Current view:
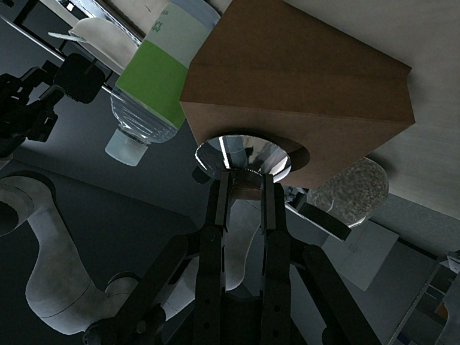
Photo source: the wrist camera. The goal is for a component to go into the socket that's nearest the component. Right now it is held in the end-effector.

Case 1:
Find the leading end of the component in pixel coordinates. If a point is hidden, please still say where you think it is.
(242, 158)
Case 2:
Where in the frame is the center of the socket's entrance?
(261, 158)
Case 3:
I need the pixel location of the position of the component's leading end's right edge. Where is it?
(284, 162)
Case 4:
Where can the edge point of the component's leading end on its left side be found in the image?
(202, 155)
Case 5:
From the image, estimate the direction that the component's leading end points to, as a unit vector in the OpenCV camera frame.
[0.13, -0.87, 0.47]
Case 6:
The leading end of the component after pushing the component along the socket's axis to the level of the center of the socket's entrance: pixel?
(243, 152)
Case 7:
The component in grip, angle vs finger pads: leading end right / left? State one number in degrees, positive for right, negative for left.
3
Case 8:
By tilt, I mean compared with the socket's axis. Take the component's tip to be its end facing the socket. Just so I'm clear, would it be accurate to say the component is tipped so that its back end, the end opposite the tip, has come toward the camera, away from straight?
Yes
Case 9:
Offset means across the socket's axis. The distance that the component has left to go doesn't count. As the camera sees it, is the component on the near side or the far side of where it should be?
the near side
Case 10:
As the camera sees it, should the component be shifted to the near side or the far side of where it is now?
the far side
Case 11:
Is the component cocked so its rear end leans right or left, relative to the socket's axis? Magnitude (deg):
Right, 1°
